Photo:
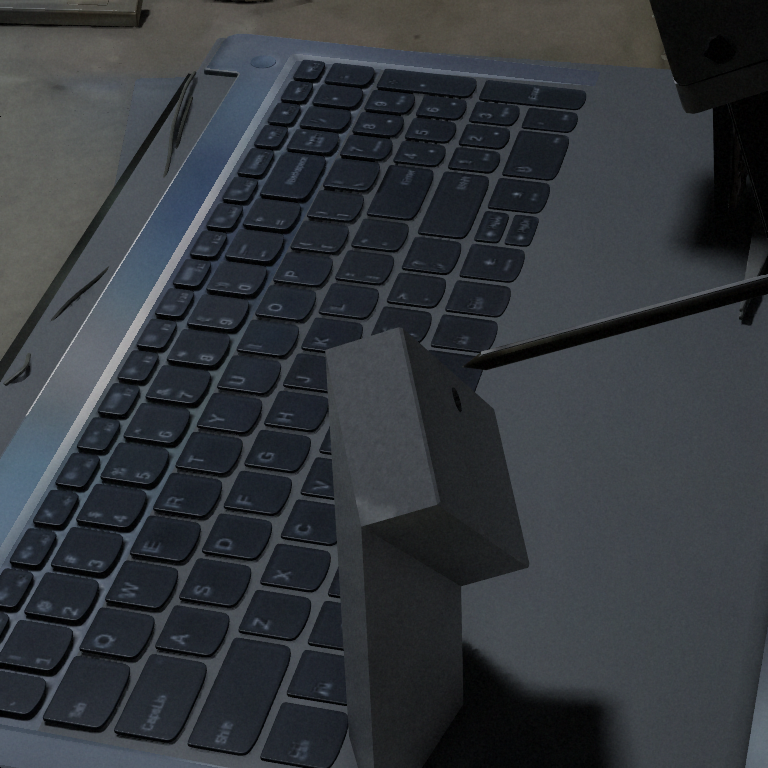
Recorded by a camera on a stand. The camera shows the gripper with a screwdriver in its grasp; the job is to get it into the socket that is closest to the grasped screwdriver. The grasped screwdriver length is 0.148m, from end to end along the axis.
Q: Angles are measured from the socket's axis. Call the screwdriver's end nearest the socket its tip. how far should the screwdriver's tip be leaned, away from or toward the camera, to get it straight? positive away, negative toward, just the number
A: +7°
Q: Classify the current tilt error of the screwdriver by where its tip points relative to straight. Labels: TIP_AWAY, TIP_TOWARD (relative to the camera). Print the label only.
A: TIP_TOWARD
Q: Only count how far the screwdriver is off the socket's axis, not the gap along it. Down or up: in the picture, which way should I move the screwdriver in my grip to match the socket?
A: down
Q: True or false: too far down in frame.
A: False
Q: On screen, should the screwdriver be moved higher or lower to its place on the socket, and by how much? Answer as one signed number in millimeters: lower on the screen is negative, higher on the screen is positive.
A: -6.4 mm
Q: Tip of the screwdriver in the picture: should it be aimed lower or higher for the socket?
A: lower
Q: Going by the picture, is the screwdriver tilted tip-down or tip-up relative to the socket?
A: tip-up
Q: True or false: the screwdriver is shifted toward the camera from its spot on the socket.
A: True
